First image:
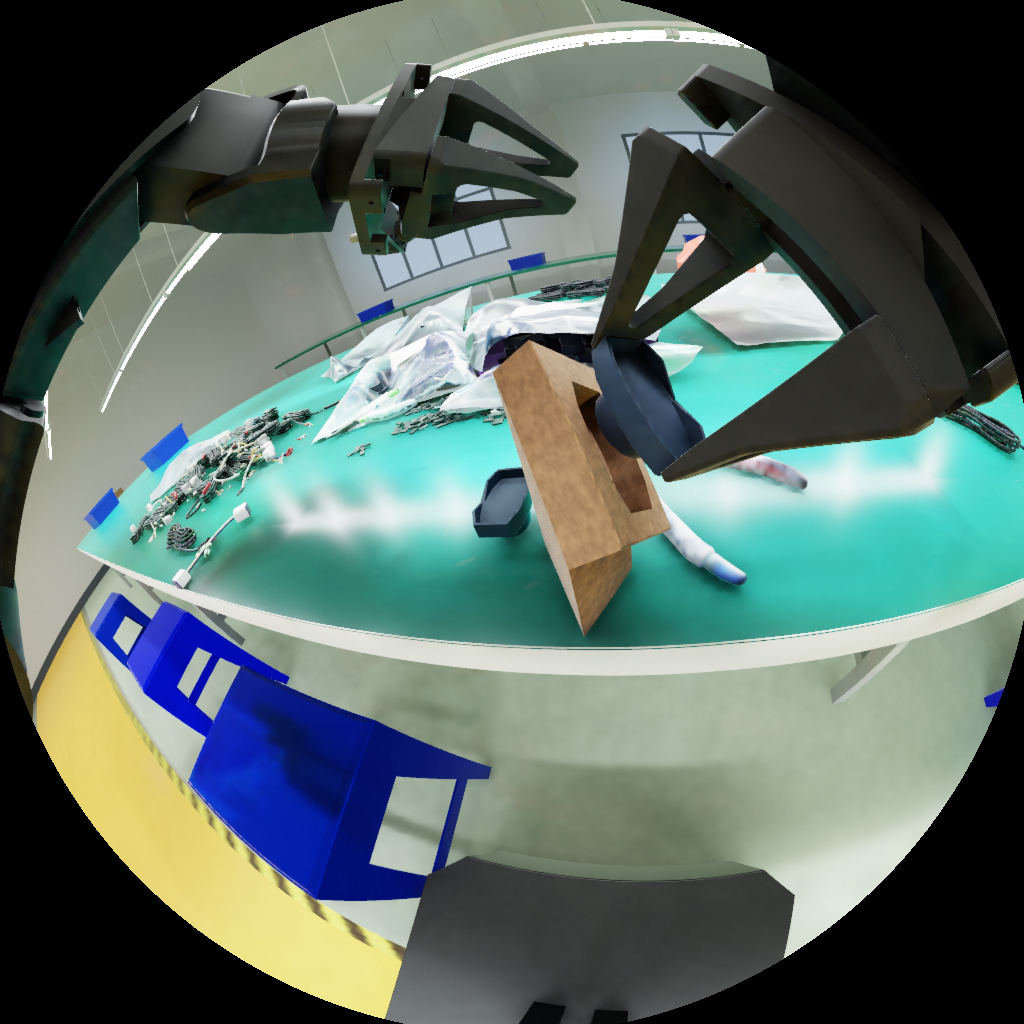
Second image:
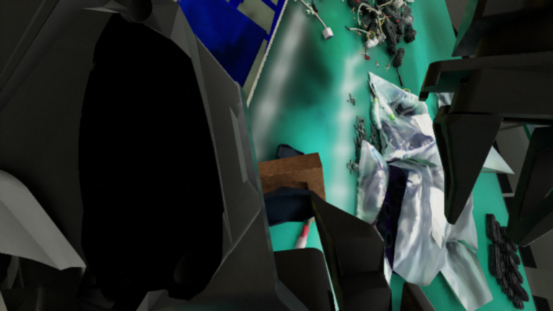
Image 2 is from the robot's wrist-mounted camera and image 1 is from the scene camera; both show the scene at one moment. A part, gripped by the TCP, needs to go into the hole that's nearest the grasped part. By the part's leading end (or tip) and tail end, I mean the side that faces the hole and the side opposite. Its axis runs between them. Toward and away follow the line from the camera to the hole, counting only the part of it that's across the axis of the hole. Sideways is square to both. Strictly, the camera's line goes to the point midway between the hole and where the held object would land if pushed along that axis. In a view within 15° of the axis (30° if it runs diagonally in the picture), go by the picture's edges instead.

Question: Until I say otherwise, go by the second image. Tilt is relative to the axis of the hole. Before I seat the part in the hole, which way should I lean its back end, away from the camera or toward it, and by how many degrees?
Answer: Away from the camera, by 23 degrees.
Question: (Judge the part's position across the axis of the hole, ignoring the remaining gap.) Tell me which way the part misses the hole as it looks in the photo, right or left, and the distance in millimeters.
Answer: Right, 2.9 millimeters
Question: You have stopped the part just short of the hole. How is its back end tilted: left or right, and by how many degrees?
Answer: Left, 3°
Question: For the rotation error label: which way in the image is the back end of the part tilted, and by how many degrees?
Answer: Left, 3°
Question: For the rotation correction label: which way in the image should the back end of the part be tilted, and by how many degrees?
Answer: Right, 3°
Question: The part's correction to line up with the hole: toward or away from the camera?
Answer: Away
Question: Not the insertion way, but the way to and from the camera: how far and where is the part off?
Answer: 4.3 mm too close to the camera
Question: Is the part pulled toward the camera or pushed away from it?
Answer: pulled
